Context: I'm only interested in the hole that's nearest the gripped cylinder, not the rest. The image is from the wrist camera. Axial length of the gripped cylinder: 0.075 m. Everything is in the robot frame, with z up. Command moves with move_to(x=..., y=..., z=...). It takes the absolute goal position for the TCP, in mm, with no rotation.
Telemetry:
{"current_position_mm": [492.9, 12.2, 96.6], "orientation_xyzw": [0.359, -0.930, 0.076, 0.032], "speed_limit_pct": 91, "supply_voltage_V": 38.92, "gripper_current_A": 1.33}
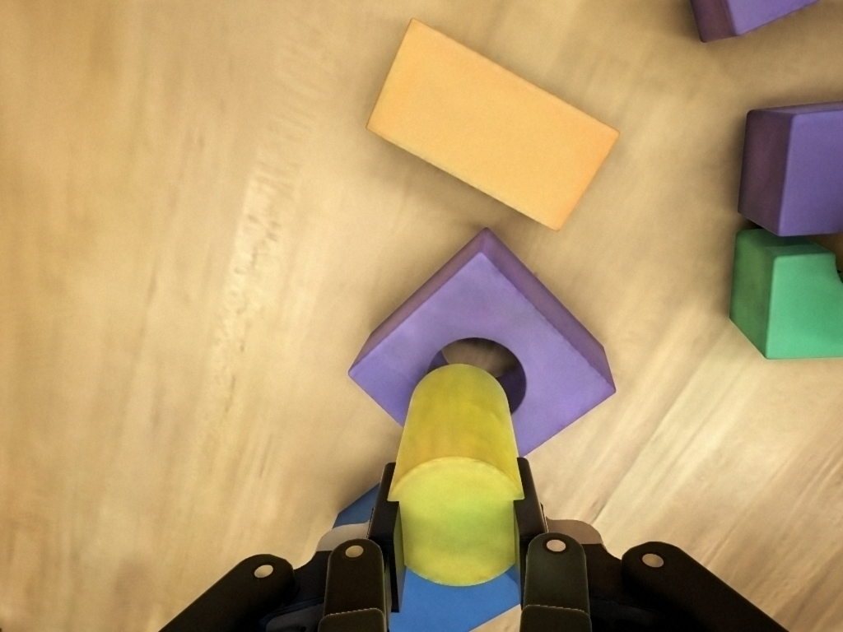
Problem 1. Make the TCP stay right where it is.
move_to(x=492.9, y=12.2, z=96.6)
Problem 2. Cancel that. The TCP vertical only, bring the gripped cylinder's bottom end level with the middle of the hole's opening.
move_to(x=492.9, y=12.2, z=89.5)
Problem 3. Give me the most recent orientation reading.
[0.359, -0.930, 0.076, 0.032]
